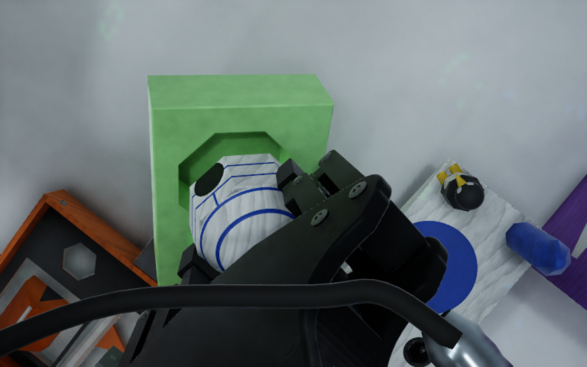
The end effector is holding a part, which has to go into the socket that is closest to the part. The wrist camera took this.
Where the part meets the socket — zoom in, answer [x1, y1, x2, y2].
[90, 70, 310, 290]
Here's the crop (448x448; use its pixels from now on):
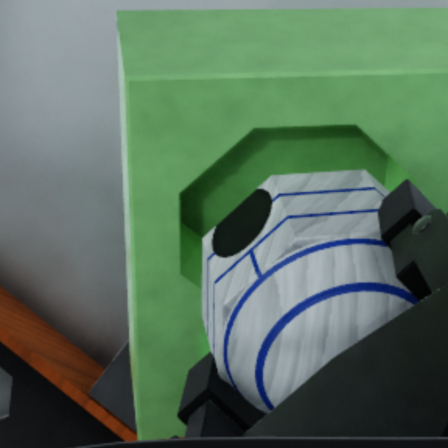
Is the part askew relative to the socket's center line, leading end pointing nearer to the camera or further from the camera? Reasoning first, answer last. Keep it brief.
Leading end at [312, 266]
20 mm back along its center line: [340, 337]
If it were straight, that would be at [335, 342]
The difference has a component of 3.1 px nearer to the camera
At about 4.57 px/mm, that's 3.1 / 4.57 = 0.7 mm
Its back end leans asin(0.7 / 20) = 2° that way, so its leading end points further from the camera
Answer: Further
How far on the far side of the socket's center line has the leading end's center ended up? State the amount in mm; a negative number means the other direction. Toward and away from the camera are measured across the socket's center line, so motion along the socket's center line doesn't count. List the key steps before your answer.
Leading end at [312, 266], socket at [298, 227]
Gap along the axis ≈ 9.1 mm
Pushed straight in, it lands at [302, 235]
Its miss has a component of 8.8 px further from the camera
Scale that way ≈ 4.44 px/mm
Offset = 8.8 / 4.44 = 2.0 mm
Answer: +2.0
